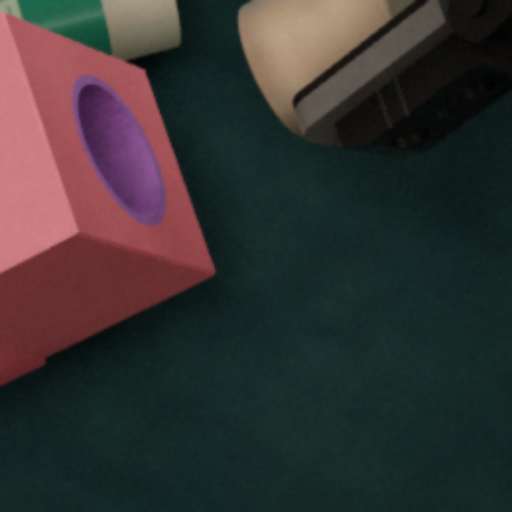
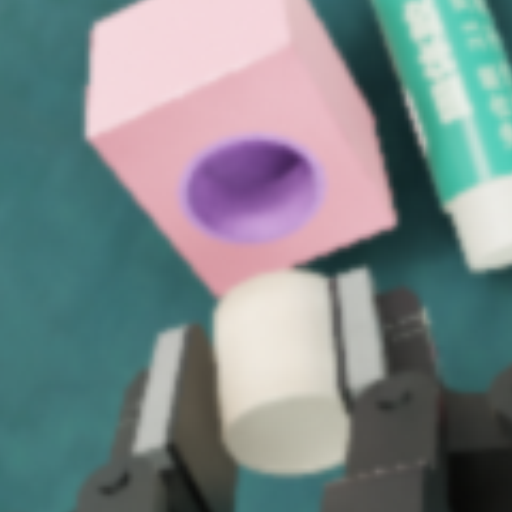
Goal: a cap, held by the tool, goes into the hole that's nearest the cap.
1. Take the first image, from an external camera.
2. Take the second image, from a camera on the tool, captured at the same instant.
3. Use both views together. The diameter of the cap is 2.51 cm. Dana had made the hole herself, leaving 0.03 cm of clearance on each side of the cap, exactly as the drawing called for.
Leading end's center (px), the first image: [274, 71]
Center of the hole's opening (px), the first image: [119, 150]
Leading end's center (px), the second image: [283, 316]
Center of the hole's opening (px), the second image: [252, 191]
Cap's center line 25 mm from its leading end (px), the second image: [298, 432]
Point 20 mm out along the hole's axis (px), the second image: [260, 263]
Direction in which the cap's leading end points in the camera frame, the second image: [-0.13, -0.78, 0.61]
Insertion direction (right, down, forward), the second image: [-0.13, -0.76, 0.64]
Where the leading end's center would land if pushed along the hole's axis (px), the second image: [269, 202]
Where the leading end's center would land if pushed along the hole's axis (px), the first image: [129, 146]
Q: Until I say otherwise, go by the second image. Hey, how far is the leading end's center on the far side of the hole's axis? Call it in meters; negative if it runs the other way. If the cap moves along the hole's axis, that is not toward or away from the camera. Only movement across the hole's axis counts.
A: +0.004
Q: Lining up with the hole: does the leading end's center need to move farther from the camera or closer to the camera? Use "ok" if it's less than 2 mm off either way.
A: Closer
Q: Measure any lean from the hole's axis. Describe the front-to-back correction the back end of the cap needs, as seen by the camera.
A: Leaning toward the camera
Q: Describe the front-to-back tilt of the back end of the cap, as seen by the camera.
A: Leaning away from the camera
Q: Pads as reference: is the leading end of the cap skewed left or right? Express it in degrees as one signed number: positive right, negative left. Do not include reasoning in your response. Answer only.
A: +2
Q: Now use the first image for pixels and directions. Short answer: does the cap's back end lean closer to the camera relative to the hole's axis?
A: No
